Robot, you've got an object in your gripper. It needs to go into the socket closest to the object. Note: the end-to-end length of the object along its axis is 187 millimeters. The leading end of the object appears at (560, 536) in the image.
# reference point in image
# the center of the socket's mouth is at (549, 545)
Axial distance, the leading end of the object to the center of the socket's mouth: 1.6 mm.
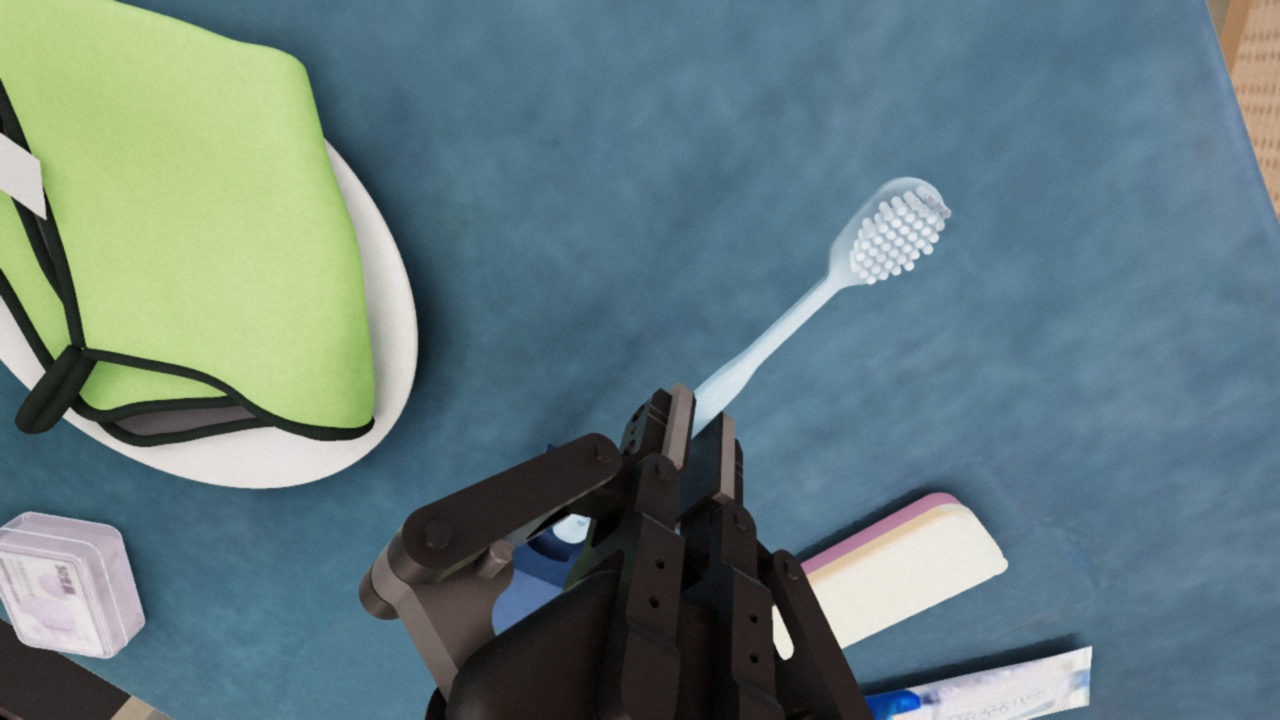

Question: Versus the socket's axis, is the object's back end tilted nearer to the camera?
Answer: Yes

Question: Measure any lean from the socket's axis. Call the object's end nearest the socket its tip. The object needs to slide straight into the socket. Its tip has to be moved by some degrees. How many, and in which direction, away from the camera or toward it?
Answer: 10 degrees, toward the camera.

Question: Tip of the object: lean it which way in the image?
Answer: Right

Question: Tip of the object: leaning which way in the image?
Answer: Left

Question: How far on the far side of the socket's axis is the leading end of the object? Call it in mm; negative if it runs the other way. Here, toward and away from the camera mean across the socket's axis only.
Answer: 5.8

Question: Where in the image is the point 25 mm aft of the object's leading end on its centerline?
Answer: (592, 509)

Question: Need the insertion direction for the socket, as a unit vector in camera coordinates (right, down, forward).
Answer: [-0.43, 0.81, 0.41]

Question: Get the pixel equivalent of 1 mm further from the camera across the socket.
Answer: 1.8

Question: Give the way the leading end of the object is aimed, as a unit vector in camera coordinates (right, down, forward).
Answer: [-0.58, 0.61, 0.54]

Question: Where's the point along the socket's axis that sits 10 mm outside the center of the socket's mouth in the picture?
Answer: (558, 529)

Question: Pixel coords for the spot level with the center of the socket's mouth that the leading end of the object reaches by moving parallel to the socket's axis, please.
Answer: (558, 539)
